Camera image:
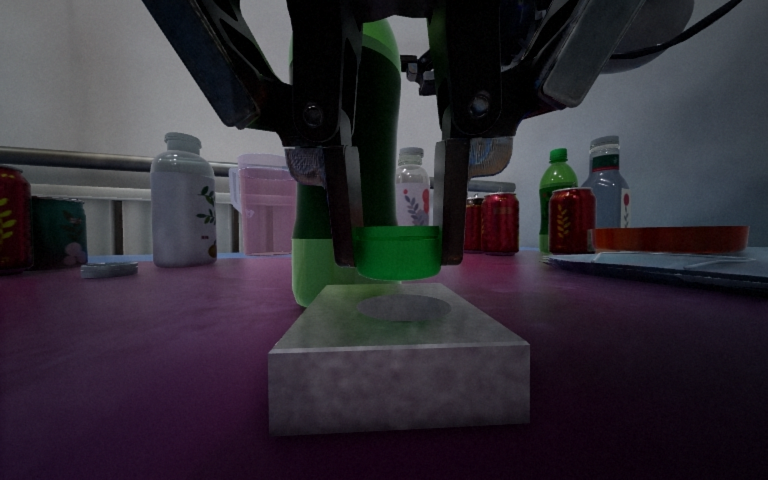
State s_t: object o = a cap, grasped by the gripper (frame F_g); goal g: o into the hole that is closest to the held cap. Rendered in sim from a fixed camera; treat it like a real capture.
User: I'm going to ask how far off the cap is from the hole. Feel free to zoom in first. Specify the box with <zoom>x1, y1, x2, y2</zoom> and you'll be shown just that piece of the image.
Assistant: <zoom>300, 170, 500, 370</zoom>
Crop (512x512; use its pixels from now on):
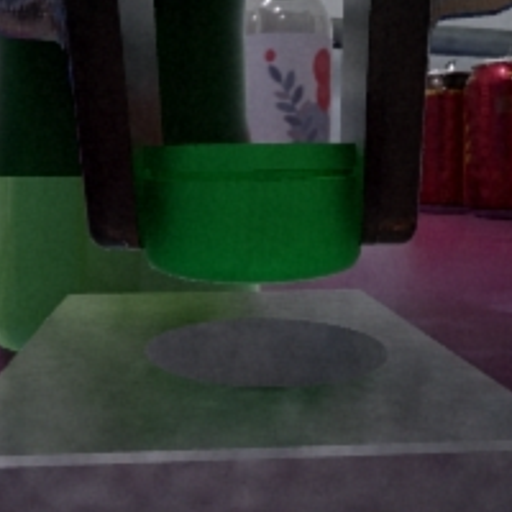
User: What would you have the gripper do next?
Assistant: Shift the cap 1.7 mm right and 7.0 mm toward the camera. Then push it straight in.
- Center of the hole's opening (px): (264, 346)
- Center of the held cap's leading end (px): (251, 265)
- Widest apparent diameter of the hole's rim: 243 px
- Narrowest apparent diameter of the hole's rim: 69 px
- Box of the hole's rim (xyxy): [145, 318, 388, 387]
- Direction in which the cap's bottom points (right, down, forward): [0.02, 1.00, 0.04]
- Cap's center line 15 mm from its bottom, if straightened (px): (251, 155)
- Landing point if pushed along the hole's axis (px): (252, 331)
